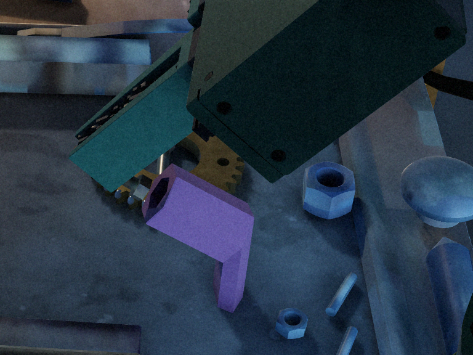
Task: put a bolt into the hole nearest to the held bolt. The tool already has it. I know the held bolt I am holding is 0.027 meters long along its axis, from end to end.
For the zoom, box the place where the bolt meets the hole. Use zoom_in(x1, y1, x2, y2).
zoom_in(100, 150, 200, 250)
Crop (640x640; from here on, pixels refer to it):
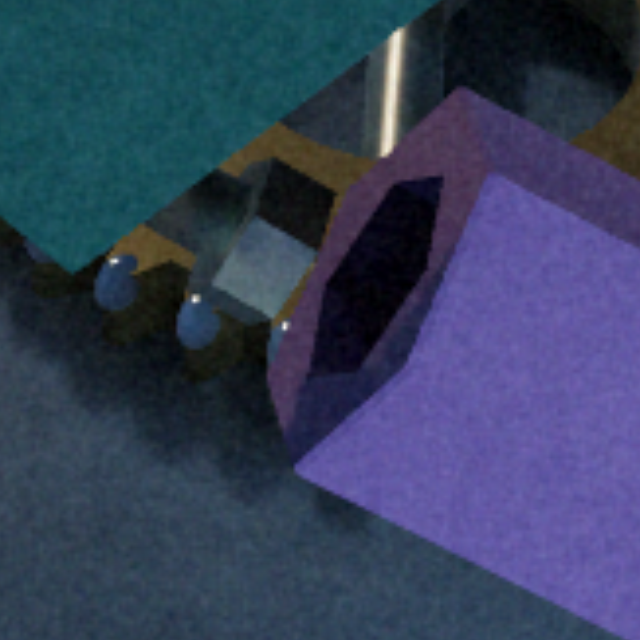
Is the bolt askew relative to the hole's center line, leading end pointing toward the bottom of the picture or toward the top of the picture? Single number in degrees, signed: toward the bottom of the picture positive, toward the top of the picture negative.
2.0
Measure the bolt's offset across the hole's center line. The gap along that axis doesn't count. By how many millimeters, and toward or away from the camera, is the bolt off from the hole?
2.3 mm away from the camera.
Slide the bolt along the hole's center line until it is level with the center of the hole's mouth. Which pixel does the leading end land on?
[354, 291]
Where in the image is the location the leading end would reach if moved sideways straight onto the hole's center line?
[312, 244]
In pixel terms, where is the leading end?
[292, 259]
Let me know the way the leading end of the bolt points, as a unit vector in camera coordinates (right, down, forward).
[0.83, 0.48, 0.29]
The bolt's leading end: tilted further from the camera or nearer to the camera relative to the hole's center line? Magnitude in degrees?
nearer, 5.0 degrees
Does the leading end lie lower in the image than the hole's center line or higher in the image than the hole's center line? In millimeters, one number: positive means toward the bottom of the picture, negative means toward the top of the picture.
1.5
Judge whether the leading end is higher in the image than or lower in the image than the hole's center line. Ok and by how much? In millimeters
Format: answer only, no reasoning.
lower, 1.5 mm
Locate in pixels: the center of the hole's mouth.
[375, 276]
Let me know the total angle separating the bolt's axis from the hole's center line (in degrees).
5.4 degrees
